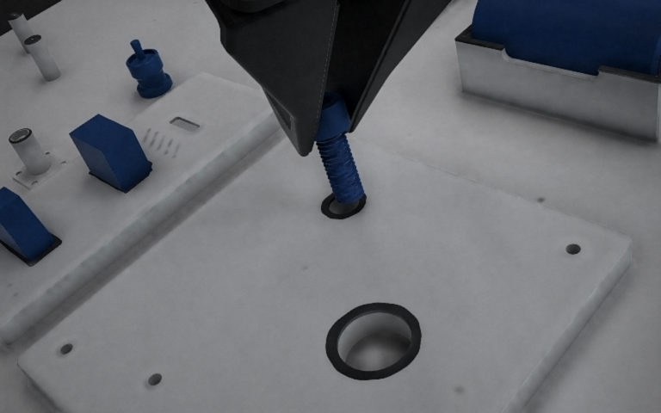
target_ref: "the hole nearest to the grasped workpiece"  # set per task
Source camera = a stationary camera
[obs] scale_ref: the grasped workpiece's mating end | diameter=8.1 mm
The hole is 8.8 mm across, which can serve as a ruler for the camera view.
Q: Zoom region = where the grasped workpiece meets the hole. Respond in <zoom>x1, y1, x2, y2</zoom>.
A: <zoom>250, 100, 430, 280</zoom>
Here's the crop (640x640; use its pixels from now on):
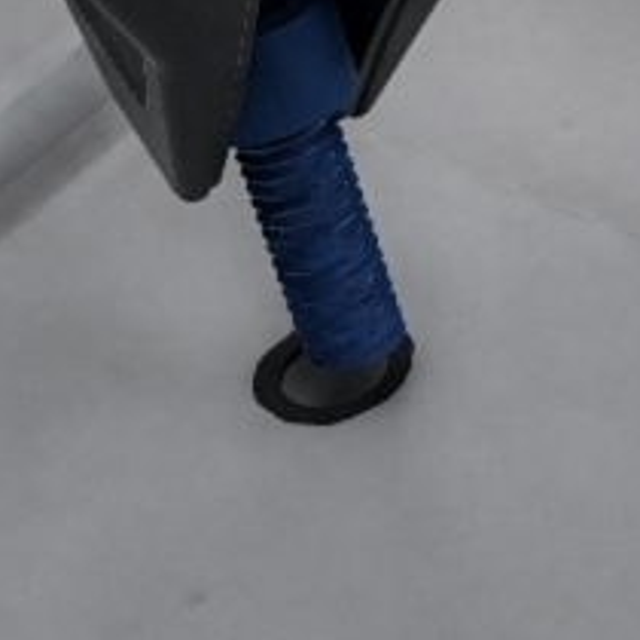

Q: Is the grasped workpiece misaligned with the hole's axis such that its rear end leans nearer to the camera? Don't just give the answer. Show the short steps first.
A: If it were straight, the grasped workpiece would be seen about 51° from end-on
It's seen about 63° from end-on
Its rear end leans 63 - 51 = 12° further from the camera, so its leading end points nearer to the camera
So: no

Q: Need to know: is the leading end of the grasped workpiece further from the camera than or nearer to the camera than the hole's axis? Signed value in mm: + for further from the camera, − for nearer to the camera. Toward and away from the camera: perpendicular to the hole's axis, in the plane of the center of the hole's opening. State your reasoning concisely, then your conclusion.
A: Leading end at [356, 343], hole at [333, 368]
Gap along the axis ≈ 3.5 mm
Pushed straight in, it lands at [366, 377]
Its miss has a component of 18.2 px nearer to the camera
Scale that way ≈ 8.26 px/mm
Offset = 18.2 / 8.26 = 2.2 mm
So: -2.2

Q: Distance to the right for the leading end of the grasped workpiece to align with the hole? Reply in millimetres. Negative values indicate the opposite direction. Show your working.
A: Leading end at [356, 343], hole at [333, 368]
Gap along the axis ≈ 3.5 mm
Pushed straight in, it lands at [366, 377]
Its miss has a component of 28.5 px to the right
Scale that way ≈ 12.87 px/mm
Offset = 28.5 / 12.87 = 2.2 mm
So: -2.2

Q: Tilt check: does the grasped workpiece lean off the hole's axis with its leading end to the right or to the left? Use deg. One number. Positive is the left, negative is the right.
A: -2

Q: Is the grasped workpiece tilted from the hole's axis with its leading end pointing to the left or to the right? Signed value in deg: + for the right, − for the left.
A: +2
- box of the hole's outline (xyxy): [279, 330, 389, 407]
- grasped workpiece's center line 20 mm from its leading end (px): [275, 112]
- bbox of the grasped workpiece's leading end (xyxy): [305, 314, 406, 372]
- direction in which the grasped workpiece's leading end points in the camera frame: [0.31, 0.83, 0.46]
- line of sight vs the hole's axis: 50°
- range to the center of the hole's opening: 20.6 cm
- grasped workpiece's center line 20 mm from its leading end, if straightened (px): [294, 135]
